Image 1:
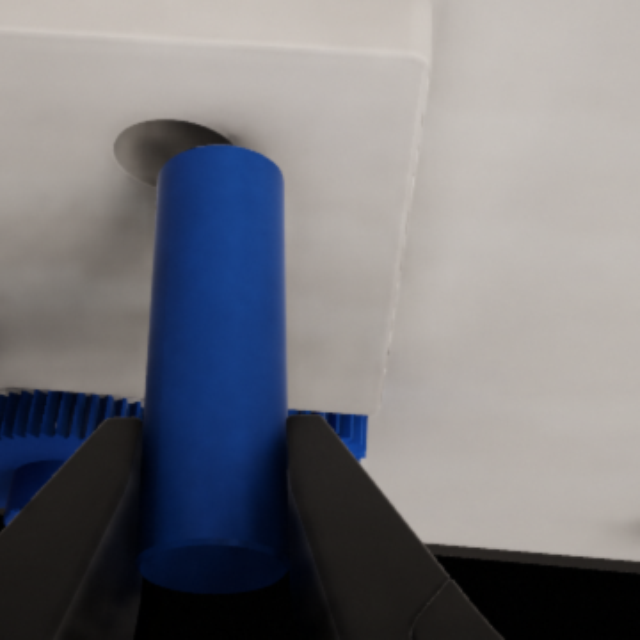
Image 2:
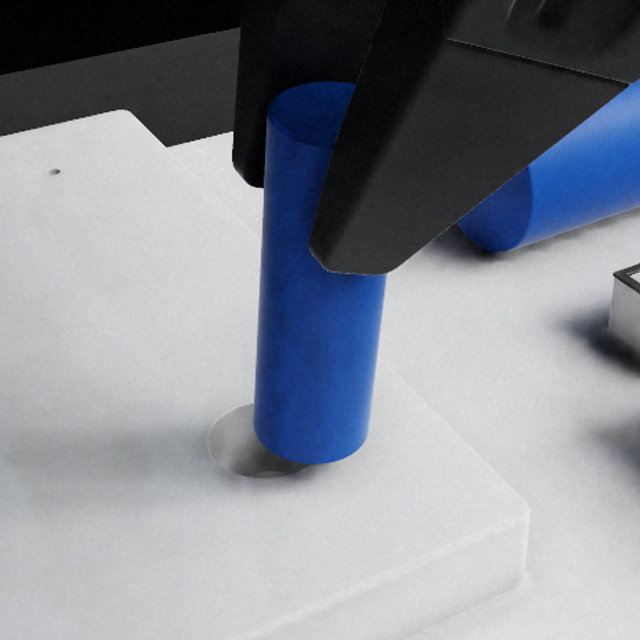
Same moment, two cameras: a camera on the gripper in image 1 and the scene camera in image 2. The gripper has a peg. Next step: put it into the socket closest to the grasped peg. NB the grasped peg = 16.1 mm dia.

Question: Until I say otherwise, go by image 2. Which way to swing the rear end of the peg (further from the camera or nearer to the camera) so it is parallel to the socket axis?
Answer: further

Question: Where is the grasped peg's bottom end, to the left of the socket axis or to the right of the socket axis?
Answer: right

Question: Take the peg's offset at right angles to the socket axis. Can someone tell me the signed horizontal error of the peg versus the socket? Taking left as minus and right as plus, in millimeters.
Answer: +6.3 mm

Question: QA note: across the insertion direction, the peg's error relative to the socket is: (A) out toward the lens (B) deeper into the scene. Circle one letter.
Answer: A
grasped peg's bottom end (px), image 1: (221, 180)
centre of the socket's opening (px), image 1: (176, 157)
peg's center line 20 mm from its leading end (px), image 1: (218, 318)
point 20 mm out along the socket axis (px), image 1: (155, 291)
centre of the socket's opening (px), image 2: (266, 437)
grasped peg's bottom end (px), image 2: (311, 425)
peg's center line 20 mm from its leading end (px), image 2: (320, 311)
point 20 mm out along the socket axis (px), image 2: (261, 322)
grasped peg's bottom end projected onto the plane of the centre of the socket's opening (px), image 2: (311, 455)
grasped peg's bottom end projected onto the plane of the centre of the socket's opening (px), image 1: (225, 145)

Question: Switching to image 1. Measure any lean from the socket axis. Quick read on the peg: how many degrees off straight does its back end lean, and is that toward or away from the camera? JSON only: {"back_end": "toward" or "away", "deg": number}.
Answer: {"back_end": "toward", "deg": 3.0}

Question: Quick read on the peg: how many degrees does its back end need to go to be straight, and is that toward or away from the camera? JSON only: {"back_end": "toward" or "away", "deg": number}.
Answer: {"back_end": "away", "deg": 3.0}
